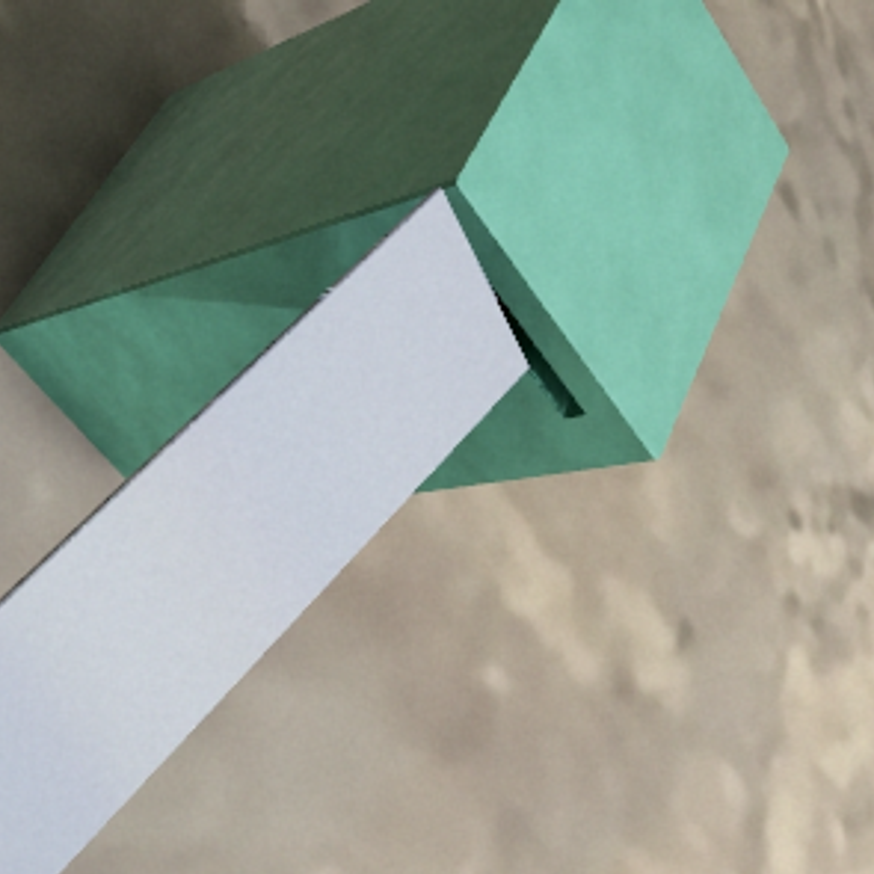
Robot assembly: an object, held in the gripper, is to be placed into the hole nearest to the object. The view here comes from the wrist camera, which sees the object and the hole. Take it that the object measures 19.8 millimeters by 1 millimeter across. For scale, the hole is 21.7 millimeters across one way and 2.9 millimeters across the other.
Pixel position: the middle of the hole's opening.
(518, 341)
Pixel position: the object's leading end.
(482, 280)
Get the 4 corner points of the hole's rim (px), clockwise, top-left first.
(447, 263), (470, 257), (587, 415), (563, 419)
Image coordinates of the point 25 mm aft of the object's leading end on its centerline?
(313, 450)
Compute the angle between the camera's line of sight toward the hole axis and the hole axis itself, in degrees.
49.9°
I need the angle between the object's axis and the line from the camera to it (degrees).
52.1°
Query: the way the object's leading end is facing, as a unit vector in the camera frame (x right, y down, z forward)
[0.65, -0.63, 0.43]
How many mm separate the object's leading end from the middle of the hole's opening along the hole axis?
4.2 mm
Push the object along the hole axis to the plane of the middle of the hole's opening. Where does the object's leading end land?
(499, 249)
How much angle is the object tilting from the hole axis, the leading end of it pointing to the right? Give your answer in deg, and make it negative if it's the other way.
+13.1
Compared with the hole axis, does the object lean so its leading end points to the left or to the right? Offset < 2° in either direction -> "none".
right
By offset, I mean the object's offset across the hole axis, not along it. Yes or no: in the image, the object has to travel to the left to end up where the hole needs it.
No
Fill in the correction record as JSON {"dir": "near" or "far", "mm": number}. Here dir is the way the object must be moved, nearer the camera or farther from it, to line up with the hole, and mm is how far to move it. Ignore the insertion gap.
{"dir": "far", "mm": 10.4}
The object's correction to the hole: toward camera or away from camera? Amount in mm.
Away from camera, 10.4 mm.
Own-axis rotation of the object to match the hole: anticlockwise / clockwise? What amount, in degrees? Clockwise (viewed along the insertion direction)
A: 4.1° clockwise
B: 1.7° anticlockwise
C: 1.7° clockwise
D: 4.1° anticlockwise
D
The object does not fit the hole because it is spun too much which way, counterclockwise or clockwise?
clockwise
